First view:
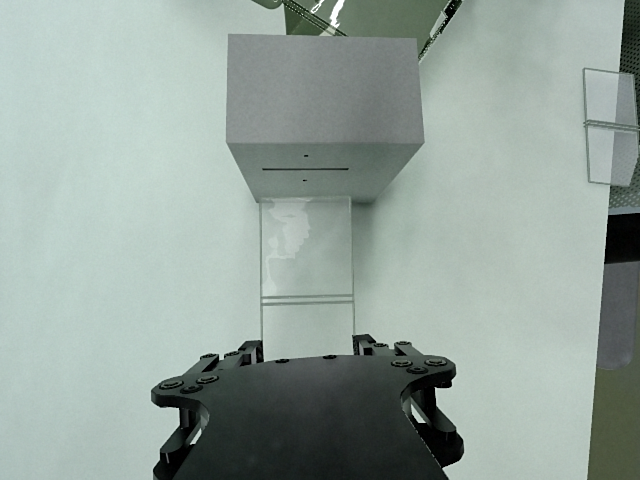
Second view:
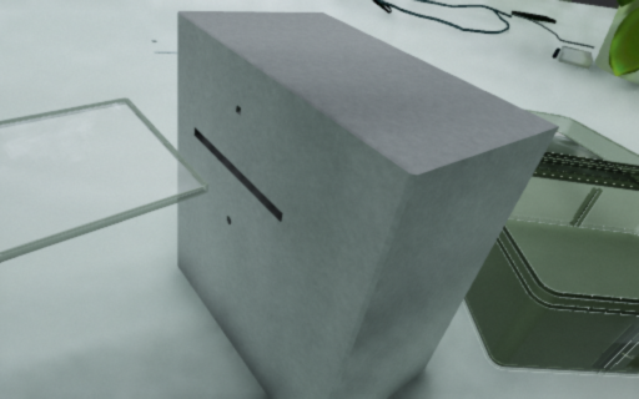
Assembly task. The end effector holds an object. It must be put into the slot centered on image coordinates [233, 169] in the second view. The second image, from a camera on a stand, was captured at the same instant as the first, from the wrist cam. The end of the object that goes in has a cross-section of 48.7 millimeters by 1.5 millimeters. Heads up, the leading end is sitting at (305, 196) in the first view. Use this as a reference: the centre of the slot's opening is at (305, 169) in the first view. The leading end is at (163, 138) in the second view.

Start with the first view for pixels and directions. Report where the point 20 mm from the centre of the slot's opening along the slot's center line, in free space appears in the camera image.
(306, 202)
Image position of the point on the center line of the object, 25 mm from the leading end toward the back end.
(306, 243)
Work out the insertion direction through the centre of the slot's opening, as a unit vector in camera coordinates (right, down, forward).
[-0.03, -0.99, 0.15]
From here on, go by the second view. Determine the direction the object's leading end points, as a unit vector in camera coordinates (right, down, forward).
[0.77, -0.32, 0.55]
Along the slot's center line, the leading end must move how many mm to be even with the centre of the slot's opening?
20.5 mm
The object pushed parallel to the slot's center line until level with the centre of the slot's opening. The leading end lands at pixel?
(235, 126)
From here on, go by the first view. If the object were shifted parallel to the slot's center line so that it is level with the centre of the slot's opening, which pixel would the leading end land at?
(304, 159)
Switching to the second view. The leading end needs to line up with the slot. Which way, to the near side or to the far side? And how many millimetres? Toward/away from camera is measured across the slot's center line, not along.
Far side, 7.4 mm
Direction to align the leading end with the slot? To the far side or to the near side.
Far side
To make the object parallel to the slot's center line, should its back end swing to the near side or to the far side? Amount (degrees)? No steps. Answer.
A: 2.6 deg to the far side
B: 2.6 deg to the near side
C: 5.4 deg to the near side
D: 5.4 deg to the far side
B
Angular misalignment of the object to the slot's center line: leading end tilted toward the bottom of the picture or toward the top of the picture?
Up
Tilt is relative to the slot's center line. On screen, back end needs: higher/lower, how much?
Higher, 4.1°
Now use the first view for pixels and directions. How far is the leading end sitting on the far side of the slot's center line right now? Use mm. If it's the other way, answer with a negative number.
-14.0
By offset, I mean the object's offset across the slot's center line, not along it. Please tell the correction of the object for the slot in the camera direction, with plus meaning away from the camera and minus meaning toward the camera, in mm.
+14.0 mm
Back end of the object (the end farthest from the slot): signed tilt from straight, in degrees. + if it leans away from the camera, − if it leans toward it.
4.9°
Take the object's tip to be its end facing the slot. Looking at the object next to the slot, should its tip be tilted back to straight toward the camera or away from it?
Its tip should be tilted back away from the camera.
